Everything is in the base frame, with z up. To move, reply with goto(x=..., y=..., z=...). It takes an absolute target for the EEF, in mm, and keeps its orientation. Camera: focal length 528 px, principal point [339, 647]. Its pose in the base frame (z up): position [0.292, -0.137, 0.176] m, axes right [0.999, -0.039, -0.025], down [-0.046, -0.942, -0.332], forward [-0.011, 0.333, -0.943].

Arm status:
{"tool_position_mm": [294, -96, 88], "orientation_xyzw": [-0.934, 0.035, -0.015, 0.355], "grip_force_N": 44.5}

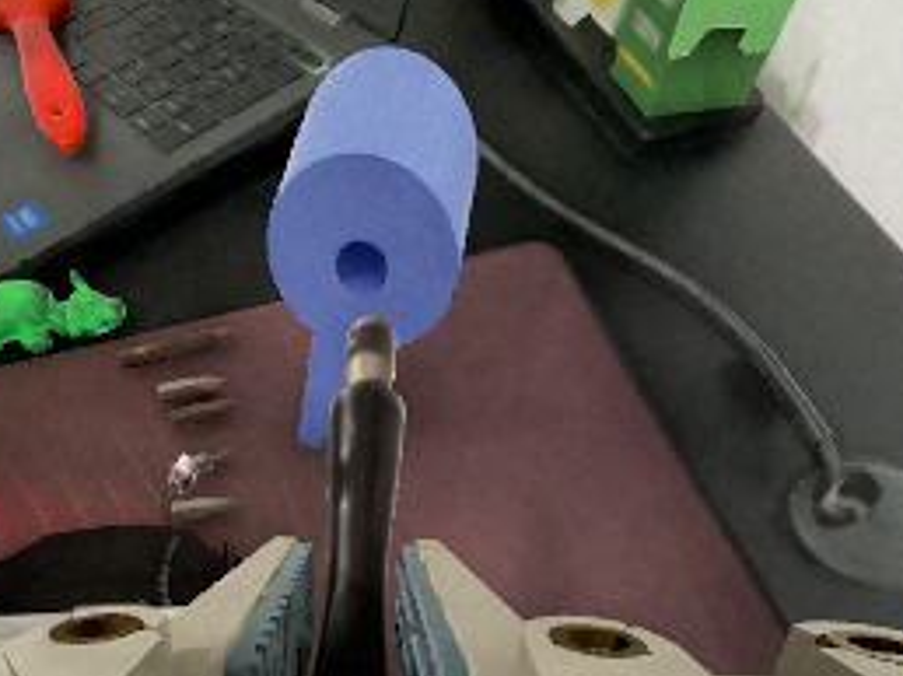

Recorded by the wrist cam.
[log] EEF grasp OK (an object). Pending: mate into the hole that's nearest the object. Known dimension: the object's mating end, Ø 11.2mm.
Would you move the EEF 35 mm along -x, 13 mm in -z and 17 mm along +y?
goto(x=259, y=-79, z=75)
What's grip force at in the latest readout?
44.5 N
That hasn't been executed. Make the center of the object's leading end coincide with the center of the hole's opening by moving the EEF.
goto(x=293, y=-63, z=80)
